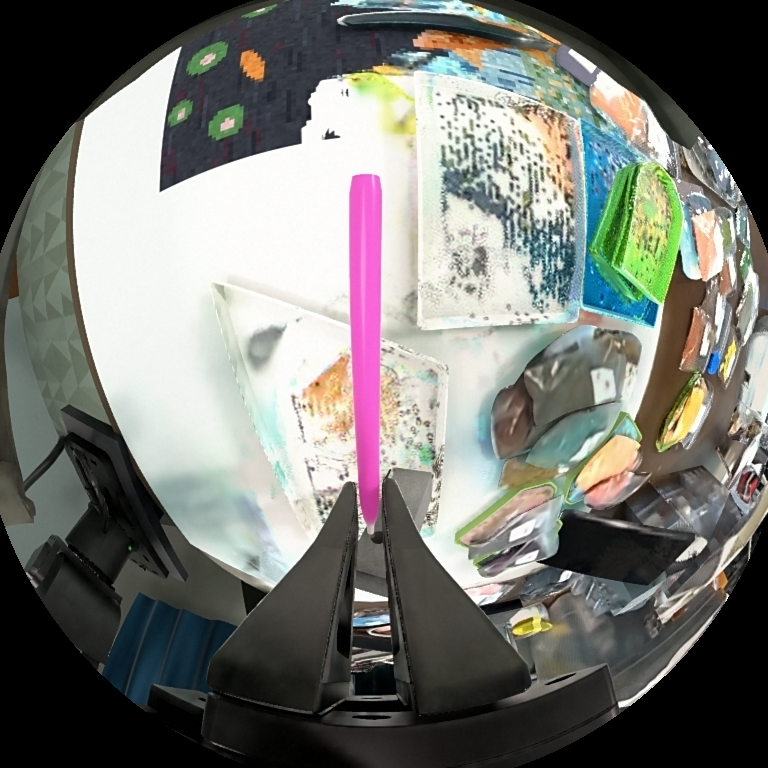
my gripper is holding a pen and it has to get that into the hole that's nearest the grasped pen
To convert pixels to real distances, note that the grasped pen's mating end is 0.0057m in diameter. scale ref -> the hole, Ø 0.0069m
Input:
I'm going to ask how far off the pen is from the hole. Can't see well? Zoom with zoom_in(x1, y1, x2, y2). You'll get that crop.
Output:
zoom_in(330, 470, 430, 570)
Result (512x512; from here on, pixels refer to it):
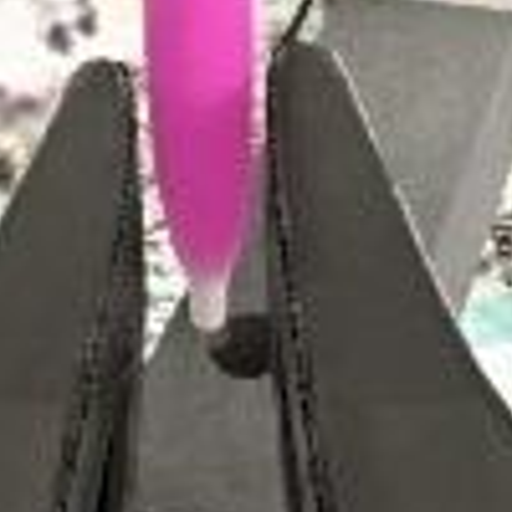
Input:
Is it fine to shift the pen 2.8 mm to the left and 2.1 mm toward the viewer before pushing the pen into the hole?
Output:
No. That move goes the wrong way. Tilt the pen's tail end 5° to the left and 7° away from the viewer, pivoting on its leading end. Move the pen 2.8 mm to the right and 2.1 mm toward the viewer. Then slide it straight in.
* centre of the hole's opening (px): (249, 345)
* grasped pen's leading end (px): (208, 316)
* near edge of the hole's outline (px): (257, 377)
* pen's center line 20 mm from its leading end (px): (203, 177)
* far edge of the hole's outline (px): (242, 313)
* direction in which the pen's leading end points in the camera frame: [-0.01, 0.88, 0.48]
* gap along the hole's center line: 2.5 mm
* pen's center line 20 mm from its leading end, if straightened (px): (172, 157)
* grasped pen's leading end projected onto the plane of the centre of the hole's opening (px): (212, 332)
